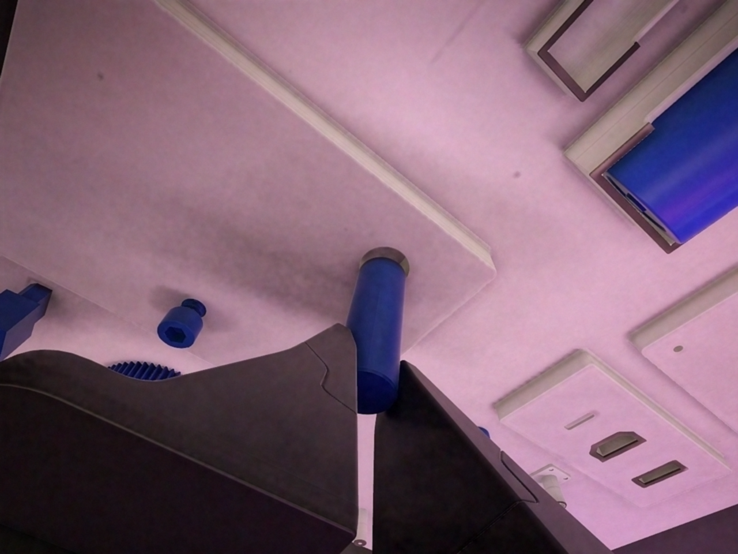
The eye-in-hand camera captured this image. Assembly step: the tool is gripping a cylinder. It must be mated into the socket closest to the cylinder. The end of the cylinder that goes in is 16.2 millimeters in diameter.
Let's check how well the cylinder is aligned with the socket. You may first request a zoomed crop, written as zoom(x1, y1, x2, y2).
zoom(230, 200, 490, 460)
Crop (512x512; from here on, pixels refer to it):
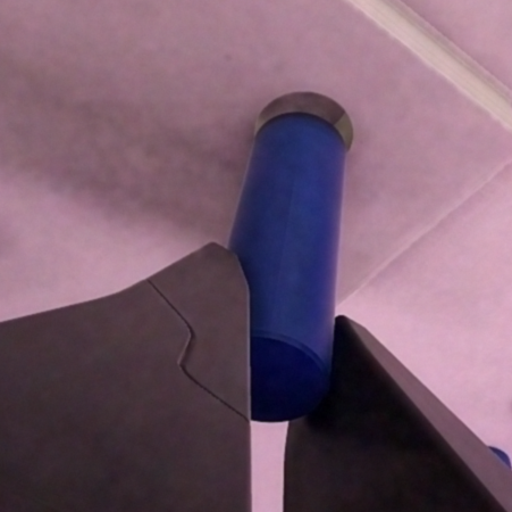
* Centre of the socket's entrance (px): (303, 135)
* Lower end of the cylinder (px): (299, 151)
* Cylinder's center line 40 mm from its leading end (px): (272, 322)
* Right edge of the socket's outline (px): (352, 136)
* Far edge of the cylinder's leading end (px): (298, 189)
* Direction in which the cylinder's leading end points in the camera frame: [0.12, -0.55, 0.82]
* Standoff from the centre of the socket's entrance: 0.002 m
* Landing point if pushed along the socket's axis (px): (299, 143)
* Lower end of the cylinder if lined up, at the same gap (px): (303, 142)

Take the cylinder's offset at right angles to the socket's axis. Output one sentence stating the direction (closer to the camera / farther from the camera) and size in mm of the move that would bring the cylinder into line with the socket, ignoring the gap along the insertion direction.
Move it 2 mm closer to the camera.

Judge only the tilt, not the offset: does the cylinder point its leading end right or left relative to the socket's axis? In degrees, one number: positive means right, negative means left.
4

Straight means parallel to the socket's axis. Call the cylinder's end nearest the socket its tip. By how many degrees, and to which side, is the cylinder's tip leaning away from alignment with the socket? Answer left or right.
4 degrees, right
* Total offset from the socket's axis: 0.002 m
